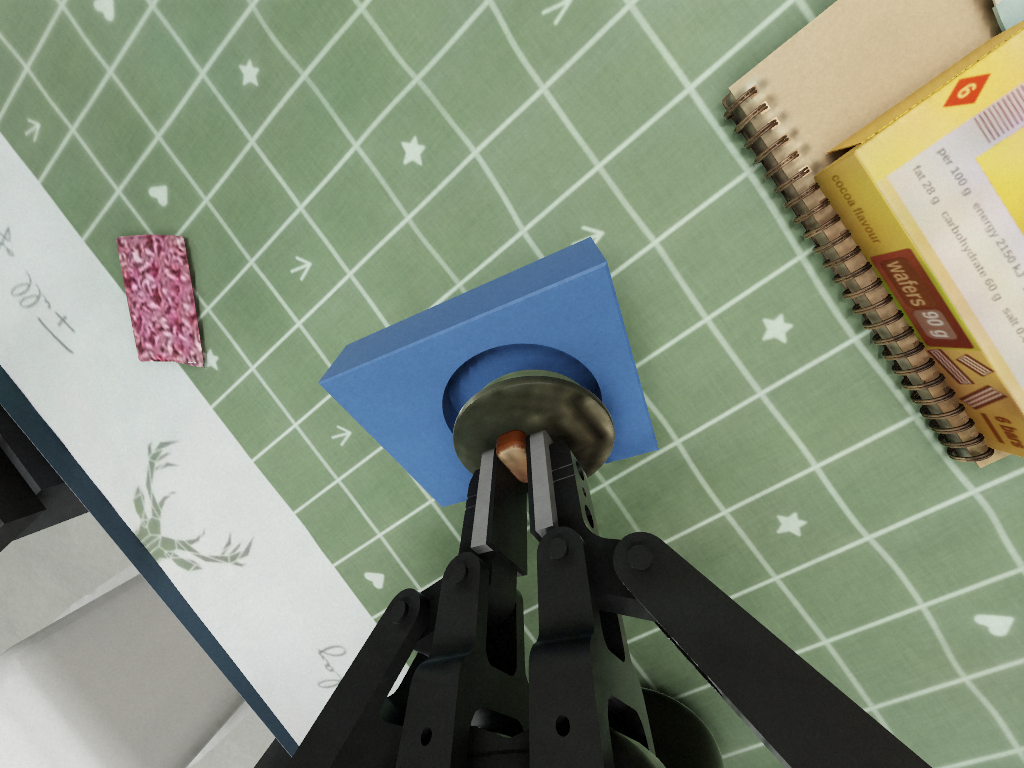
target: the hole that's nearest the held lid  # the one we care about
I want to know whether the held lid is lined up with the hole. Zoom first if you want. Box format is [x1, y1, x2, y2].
[320, 220, 680, 580]
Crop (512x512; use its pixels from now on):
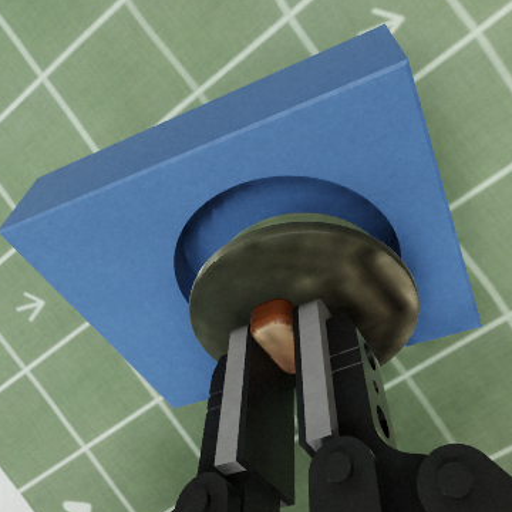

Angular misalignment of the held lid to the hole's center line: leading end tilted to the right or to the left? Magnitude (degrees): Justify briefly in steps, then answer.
Leading end at [301, 283]
10 mm back along its center line: [302, 309]
If it were straight, that would be at [303, 309]
The difference has a component of 0.3 px to the left
At about 3.78 px/mm, that's 0.3 / 3.78 = 0.1 mm
Its tail end leans asin(0.1 / 10) = 1° that way, so its leading end points to the right
Answer: 1 degree right

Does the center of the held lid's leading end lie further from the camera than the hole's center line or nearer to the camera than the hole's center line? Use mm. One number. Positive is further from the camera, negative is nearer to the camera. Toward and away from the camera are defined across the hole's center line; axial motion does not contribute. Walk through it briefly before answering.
Leading end at [301, 283], hole at [287, 273]
Gap along the axis ≈ 1.4 mm
Pushed straight in, it lands at [301, 279]
Its miss has a component of 7.1 px further from the camera
Scale that way ≈ 2.62 px/mm
Offset = 7.1 / 2.62 = 2.7 mm
Answer: 2.7

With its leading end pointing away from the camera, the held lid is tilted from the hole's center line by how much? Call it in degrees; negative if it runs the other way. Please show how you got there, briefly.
Leading end at [301, 283]
10 mm back along its center line: [302, 309]
If it were straight, that would be at [303, 309]
The difference has a component of 0.0 px further from the camera
At about 2.63 px/mm, that's 0.0 / 2.63 = 0.0 mm
Its tail end leans asin(0.0 / 10) = 0° that way
Answer: 0

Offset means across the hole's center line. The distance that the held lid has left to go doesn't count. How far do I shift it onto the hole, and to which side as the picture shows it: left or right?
3.9 mm to the left

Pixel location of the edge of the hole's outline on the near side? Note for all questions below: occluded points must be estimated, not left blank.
[282, 175]

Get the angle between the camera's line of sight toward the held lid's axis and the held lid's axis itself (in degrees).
44

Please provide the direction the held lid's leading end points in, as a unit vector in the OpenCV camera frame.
[0.02, -0.61, 0.79]

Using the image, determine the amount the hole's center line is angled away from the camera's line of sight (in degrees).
42
